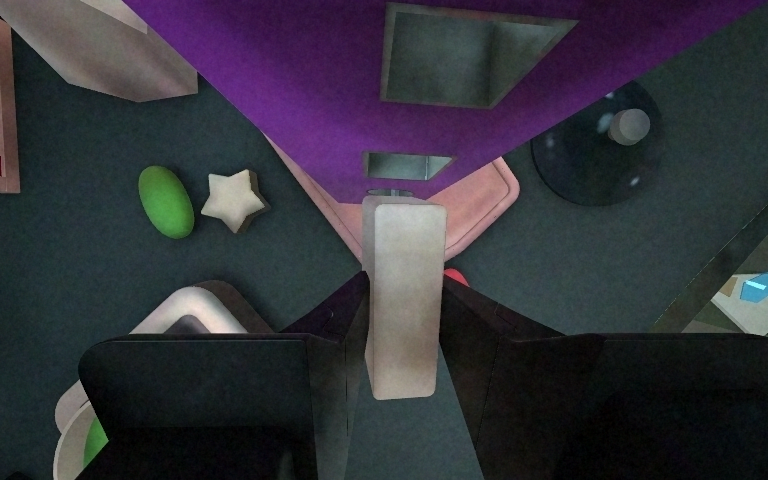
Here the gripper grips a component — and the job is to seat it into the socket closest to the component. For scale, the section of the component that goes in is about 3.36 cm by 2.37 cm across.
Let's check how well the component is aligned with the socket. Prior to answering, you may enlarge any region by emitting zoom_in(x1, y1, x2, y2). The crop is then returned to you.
zoom_in(210, 90, 600, 480)
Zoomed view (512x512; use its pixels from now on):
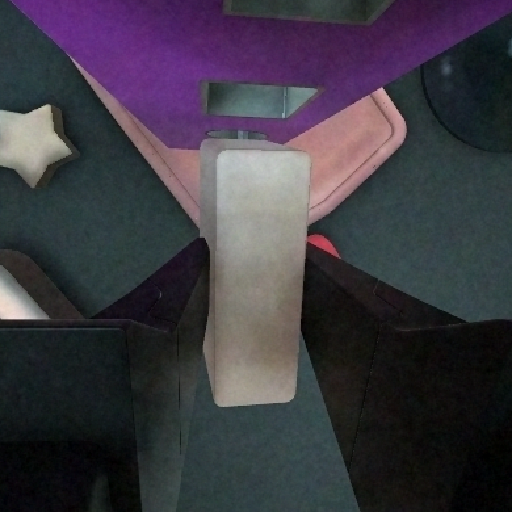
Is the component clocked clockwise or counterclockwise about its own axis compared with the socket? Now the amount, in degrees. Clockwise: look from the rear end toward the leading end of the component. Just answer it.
clockwise, 9°
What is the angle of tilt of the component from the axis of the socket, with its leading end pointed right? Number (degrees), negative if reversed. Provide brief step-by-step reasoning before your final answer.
Leading end at (249, 142)
50 mm back along its center line: (242, 306)
If it were straight, that would be at (239, 323)
The difference has a component of 2.1 px right
At about 3.43 px/mm, that's 2.1 / 3.43 = 0.6 mm
Its rear end leans asin(0.6 / 50) = 1° that way, so its leading end points left
Answer: -1
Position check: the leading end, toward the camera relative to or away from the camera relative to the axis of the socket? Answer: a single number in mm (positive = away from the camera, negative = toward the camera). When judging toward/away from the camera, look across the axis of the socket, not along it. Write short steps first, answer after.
Leading end at (249, 142), socket at (253, 103)
Gap along the axis ≈ 10.9 mm
Pushed straight in, it lands at (251, 102)
Its miss has a component of 1.4 px toward the camera
Scale that way ≈ 0.89 px/mm
Offset = 1.4 / 0.89 = 1.6 mm
Answer: -1.6
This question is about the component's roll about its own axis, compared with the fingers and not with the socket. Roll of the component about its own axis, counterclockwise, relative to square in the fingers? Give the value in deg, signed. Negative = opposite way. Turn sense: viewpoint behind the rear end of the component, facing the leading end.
-9
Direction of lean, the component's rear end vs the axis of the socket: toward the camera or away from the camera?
away
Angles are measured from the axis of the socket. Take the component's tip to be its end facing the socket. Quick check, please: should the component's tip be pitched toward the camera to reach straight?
No
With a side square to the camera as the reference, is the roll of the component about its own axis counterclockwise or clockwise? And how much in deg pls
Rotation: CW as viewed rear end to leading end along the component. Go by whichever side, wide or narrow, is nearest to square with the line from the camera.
clockwise, 15°
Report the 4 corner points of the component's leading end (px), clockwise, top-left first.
(200, 137), (269, 138), (312, 149), (218, 148)
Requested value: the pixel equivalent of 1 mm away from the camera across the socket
0.9
